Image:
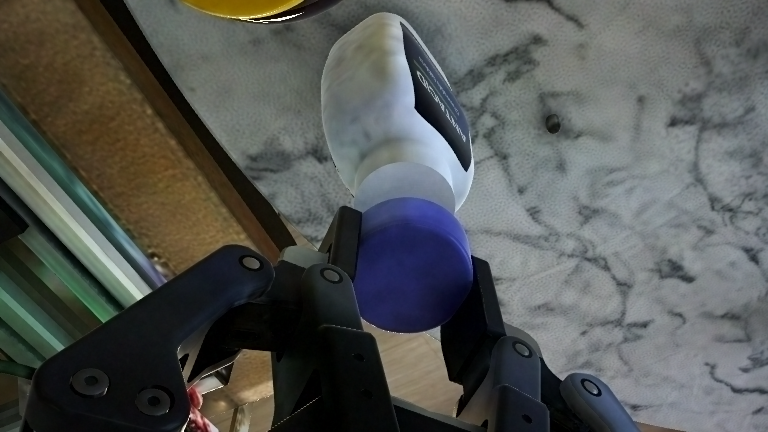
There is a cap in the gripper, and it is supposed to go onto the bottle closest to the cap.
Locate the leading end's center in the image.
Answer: [406, 254]
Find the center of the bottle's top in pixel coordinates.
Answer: [404, 207]
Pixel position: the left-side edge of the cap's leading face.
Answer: [342, 258]
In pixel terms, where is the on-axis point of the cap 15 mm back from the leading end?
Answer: [407, 281]
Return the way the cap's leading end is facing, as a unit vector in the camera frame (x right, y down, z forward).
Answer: [0.01, -0.46, 0.89]
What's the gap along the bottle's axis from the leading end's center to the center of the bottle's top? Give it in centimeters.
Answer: 2.42 cm
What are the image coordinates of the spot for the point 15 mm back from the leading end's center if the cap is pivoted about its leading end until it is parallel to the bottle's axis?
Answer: [408, 285]
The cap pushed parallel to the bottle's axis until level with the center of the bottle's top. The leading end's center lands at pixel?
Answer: [403, 212]
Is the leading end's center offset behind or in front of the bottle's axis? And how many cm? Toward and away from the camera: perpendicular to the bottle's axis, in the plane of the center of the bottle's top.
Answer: Behind, 0.18 cm
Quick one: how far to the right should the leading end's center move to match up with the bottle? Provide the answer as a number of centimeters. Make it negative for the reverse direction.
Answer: 0.05
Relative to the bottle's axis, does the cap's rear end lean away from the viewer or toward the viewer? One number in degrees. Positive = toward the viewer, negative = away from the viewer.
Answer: 6
